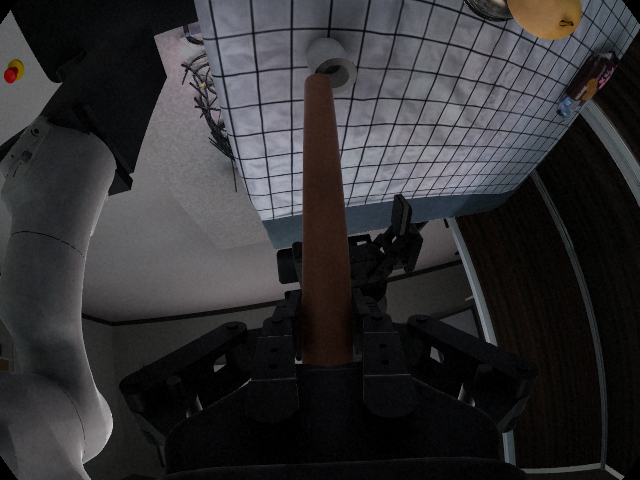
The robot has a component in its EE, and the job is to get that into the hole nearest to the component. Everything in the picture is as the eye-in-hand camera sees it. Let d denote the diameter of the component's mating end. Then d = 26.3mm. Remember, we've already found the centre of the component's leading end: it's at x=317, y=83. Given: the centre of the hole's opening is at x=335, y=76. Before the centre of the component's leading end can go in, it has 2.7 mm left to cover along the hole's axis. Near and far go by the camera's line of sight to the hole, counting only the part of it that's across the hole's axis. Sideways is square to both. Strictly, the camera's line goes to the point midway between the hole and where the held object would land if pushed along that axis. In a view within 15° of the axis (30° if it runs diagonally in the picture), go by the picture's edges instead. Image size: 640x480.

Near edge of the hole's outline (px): x=331, y=65
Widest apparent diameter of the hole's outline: 28 px
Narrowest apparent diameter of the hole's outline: 23 px
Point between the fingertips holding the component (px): x=326, y=310
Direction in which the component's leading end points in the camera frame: [-0.02, -0.90, 0.43]
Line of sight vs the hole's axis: 33 degrees
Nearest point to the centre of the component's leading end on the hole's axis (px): x=336, y=78
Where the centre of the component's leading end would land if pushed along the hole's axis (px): x=317, y=82
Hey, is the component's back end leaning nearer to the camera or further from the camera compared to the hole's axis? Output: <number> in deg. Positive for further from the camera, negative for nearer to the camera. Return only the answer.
-4
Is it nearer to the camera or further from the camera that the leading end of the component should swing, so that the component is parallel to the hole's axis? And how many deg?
Nearer, 4 degrees
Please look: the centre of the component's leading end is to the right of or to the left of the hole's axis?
Left
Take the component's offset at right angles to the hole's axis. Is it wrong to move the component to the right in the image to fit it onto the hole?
No
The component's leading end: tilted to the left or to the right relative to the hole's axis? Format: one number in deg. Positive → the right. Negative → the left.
9
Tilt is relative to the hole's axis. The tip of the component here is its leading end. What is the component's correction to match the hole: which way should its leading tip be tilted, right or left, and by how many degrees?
Left, 9 degrees
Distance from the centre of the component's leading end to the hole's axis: 18.5 mm
